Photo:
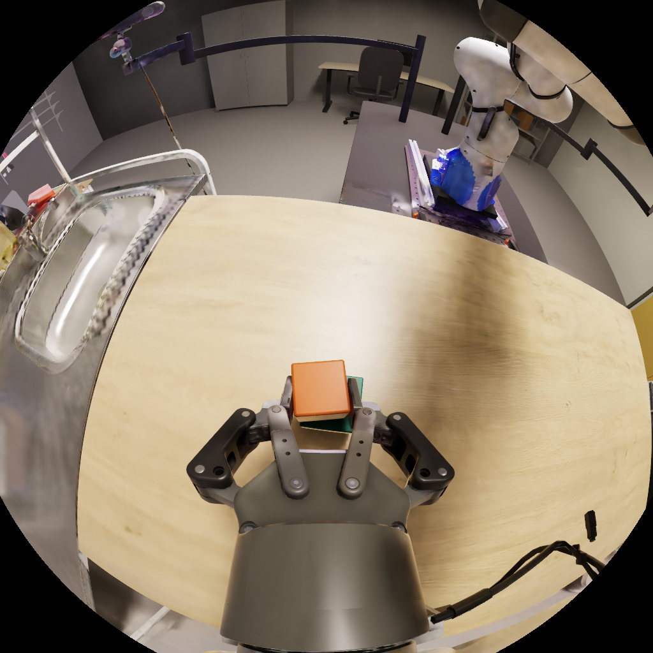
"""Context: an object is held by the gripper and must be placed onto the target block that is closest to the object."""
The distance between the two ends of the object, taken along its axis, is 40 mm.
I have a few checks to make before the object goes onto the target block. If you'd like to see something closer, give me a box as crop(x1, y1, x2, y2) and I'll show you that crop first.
crop(250, 320, 420, 490)
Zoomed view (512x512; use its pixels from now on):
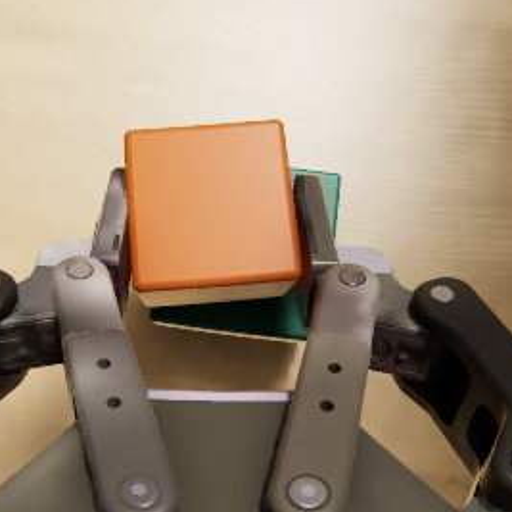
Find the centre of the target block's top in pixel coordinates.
[248, 246]
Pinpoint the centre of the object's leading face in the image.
[208, 234]
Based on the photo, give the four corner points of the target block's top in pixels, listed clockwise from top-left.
[174, 150], [342, 172], [325, 343], [147, 321]
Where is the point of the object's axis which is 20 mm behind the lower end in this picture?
[210, 220]
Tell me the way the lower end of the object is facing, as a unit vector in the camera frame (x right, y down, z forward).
[-0.04, 0.46, 0.89]
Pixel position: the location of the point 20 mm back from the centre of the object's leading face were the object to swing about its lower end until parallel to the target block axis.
[210, 223]
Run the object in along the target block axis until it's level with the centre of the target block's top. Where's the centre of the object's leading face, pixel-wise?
[208, 236]
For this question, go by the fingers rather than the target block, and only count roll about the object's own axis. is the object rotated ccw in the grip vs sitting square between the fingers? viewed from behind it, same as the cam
yes
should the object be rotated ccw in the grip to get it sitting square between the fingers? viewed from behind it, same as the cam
no
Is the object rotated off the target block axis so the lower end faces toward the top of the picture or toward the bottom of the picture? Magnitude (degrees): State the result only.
Down, 3°
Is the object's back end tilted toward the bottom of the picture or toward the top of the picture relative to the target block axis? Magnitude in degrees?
Up, 3°
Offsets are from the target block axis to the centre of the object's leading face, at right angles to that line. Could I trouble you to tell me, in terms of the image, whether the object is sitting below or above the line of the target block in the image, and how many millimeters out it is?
Above, 2.8 mm
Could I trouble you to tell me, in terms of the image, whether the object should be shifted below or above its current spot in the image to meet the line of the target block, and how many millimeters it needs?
Below, 2.8 mm
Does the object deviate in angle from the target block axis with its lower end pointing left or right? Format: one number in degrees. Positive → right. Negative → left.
0
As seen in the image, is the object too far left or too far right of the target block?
Too far left
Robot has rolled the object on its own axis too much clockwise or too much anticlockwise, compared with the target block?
anticlockwise
